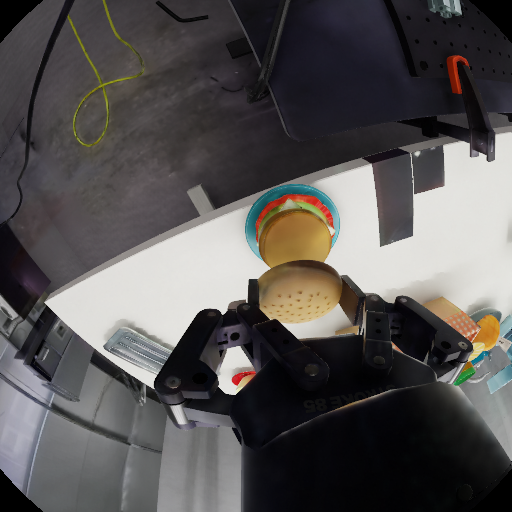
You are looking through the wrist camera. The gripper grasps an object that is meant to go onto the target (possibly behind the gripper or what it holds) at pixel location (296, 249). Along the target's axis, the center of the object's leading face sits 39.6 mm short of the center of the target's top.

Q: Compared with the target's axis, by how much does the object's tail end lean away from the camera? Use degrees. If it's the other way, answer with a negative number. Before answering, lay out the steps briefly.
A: If it were straight, the object would be seen about 46° from end-on
It's seen about 56° from end-on
Its tail end leans 56 - 46 = 10° away from the camera, so its leading end points towards the camera
So: 10
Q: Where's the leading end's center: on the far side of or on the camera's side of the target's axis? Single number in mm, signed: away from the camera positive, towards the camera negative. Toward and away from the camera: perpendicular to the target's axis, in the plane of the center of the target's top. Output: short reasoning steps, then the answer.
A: Leading end at (297, 288), target at (296, 249)
Gap along the axis ≈ 39.6 mm
Pushed straight on, it lands at (291, 257)
Its miss has a component of 6.5 px away from the camera
Scale that way ≈ 0.9 px/mm
Offset = 6.5 / 0.9 = 7.2 mm
So: 7.2
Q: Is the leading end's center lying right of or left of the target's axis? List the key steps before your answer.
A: Leading end at (297, 288), target at (296, 249)
Gap along the axis ≈ 39.6 mm
Pushed straight on, it lands at (291, 257)
Its miss has a component of 7.0 px left
Scale that way ≈ 1.12 px/mm
Offset = 7.0 / 1.12 = 6.2 mm
So: left
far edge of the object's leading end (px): (302, 309)
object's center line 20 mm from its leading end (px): (300, 311)
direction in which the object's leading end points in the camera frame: [-0.02, -0.73, 0.69]
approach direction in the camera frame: [0.00, -0.59, 0.81]
